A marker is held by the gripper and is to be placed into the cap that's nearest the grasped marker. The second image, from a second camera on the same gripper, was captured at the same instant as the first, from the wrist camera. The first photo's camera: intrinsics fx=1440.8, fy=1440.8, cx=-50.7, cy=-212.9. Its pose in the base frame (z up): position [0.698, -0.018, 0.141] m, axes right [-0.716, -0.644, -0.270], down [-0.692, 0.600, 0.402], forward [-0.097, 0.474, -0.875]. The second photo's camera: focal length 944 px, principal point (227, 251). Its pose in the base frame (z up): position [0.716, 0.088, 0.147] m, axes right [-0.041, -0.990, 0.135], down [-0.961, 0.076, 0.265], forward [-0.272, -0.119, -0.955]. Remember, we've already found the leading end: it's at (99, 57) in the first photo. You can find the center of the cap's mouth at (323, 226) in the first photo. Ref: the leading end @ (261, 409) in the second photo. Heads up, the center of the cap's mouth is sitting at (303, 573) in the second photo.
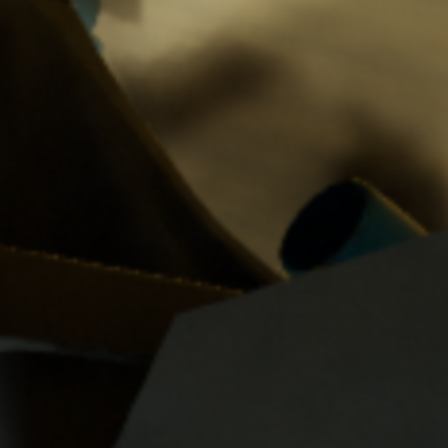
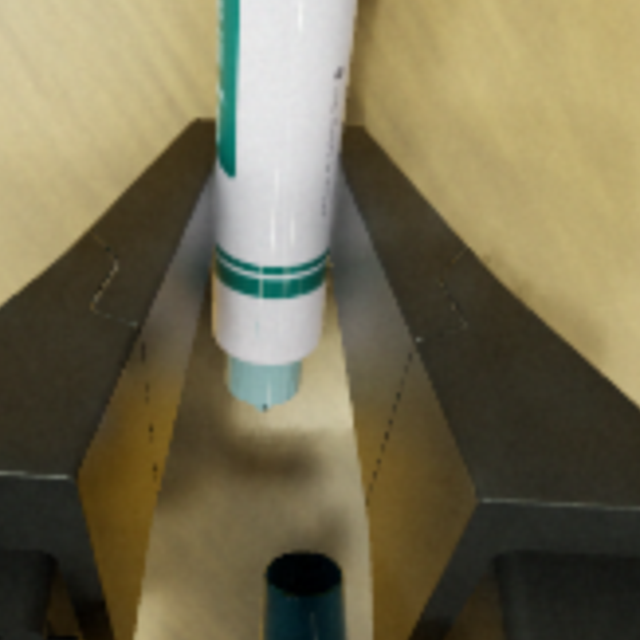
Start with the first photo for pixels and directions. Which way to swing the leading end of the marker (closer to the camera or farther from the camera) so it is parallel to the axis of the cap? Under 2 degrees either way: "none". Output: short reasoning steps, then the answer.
If it were straight, the marker would be seen about 73° from end-on
It's seen about 59° from end-on
Its rear end leans 73 - 59 = 14° closer to the camera, so its leading end points farther from the camera
Answer: Closer

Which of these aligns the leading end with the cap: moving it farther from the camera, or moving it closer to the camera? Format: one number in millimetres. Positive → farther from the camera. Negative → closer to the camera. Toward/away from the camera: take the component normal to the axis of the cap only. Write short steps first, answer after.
The first photo: leading end at (99, 57), cap at (323, 226)
The second photo: leading end at (261, 409), cap at (303, 573)
Let g be the gap along the axis, d the offset away from the first photo's camera, and s the offset downward in the first photo
s ≈ 3.5 mm
In the first photo it looks 29.1 mm out along the axis: 0.89 g + 0.46 d - 0.01 s = 29.1
In the second photo it looks -6.3 mm across the axis (right is positive): -0.68 d - 0.73 s = -6.3
Solving: g = 29.9 mm, d = 5.5 mm
Answer: -5.5
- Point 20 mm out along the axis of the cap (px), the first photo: (196, 105)
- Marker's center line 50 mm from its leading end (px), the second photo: (278, 127)
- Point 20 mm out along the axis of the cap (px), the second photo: (301, 468)
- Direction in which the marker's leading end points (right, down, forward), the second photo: [-0.03, 0.86, 0.52]
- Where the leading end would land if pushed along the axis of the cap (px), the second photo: (267, 567)
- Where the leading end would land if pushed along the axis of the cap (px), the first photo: (285, 233)

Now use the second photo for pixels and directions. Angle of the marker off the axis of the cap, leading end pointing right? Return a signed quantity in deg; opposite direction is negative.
-4

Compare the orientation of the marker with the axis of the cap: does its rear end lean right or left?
Right
